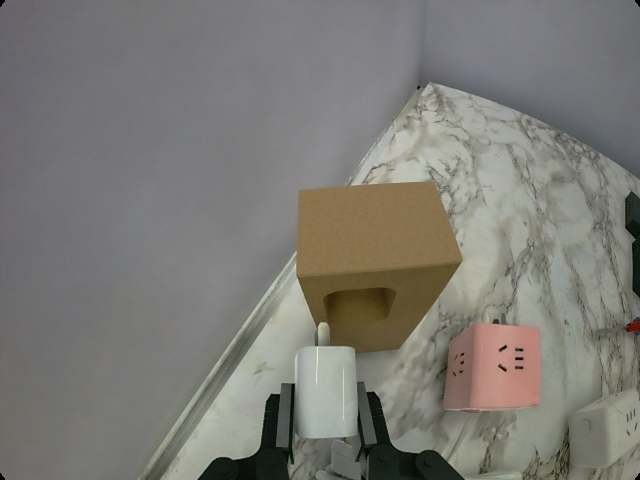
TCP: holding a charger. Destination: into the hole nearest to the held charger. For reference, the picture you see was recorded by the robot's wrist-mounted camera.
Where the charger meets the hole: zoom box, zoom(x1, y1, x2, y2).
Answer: zoom(180, 230, 410, 460)
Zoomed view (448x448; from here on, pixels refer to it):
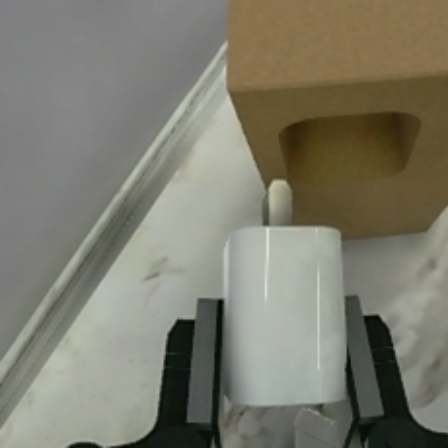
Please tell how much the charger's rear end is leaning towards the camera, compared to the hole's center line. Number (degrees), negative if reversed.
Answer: 0
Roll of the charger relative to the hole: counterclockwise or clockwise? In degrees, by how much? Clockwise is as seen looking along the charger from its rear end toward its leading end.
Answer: clockwise, 13 degrees
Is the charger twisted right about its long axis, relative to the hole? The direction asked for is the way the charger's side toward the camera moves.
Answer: yes
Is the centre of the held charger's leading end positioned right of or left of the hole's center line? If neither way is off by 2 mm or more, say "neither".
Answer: left
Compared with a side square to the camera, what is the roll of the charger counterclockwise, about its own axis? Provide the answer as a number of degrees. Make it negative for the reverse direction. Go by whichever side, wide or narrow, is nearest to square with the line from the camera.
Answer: -8
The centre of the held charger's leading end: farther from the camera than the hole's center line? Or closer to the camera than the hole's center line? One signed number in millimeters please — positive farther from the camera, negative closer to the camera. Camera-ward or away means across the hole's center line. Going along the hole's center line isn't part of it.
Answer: 22.0
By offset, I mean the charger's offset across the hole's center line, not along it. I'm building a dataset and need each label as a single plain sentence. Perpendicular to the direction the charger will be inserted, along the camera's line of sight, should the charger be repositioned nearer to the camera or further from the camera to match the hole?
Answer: It should be repositioned nearer to the camera.
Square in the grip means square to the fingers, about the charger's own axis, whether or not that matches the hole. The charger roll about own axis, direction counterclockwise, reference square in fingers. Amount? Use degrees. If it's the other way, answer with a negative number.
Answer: -5
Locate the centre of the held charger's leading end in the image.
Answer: (276, 187)
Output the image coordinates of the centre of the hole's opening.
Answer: (348, 154)
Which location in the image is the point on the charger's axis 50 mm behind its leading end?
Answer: (280, 368)
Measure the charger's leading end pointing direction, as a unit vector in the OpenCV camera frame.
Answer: [-0.02, -0.82, 0.58]
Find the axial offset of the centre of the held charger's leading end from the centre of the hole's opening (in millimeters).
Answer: 0.3 mm
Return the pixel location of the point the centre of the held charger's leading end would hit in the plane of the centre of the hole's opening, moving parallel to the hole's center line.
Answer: (276, 186)
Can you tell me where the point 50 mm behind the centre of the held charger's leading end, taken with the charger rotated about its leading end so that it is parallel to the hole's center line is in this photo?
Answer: (281, 368)
